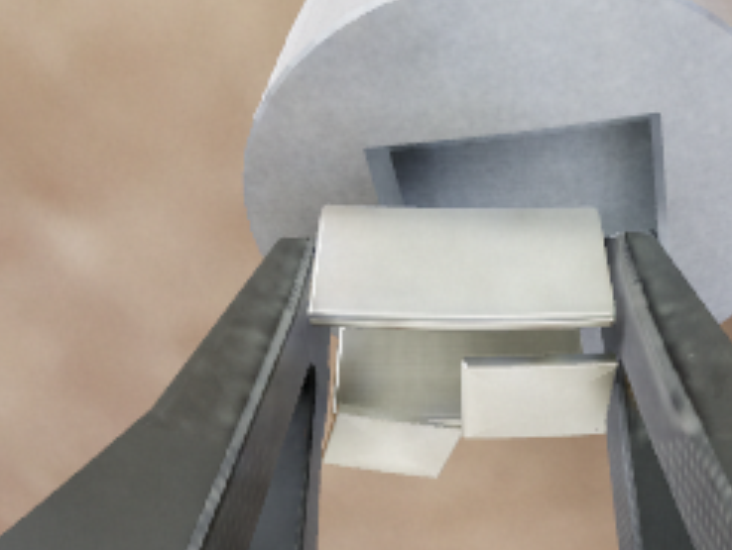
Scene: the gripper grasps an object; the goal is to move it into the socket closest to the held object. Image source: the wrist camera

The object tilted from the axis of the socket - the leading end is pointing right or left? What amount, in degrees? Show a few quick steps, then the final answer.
Leading end at [459, 260]
20 mm back along its center line: [461, 395]
If it were straight, that would be at [454, 382]
The difference has a component of 5.9 px right
At about 9.11 px/mm, that's 5.9 / 9.11 = 0.6 mm
Its back end leans asin(0.6 / 20) = 2° that way, so its leading end points left
=> Left, 2°

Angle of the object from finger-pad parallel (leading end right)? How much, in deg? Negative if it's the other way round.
0

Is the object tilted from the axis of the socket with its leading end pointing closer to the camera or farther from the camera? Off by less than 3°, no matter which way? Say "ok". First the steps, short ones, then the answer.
If it were straight, the object would be seen about 45° from end-on
It's seen about 53° from end-on
Its back end leans 53 - 45 = 8° farther from the camera, so its leading end points closer to the camera
=> Closer

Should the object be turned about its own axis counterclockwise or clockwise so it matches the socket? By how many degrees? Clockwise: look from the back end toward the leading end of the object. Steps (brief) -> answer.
Across its leading end, its midline runs from [333, 256] to [585, 258]
Matched to the socket, that would run from [337, 269] to [585, 245]
So it's rolled about 10° clockwise
=> Counterclockwise, 10°

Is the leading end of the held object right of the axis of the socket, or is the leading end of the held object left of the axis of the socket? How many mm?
Left, 8.8 mm

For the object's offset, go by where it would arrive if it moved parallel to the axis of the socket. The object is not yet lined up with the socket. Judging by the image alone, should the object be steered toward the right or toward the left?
Toward the right

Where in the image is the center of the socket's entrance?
[527, 224]

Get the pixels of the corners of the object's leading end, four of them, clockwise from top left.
[324, 195], [595, 197], [576, 309], [342, 308]

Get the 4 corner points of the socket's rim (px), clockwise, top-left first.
[363, 147], [660, 111], [670, 283], [413, 313]

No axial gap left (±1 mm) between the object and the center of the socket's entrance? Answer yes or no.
No

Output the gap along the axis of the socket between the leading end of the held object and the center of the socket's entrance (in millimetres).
7.5 mm

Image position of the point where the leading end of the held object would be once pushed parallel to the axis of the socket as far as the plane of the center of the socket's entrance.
[461, 222]
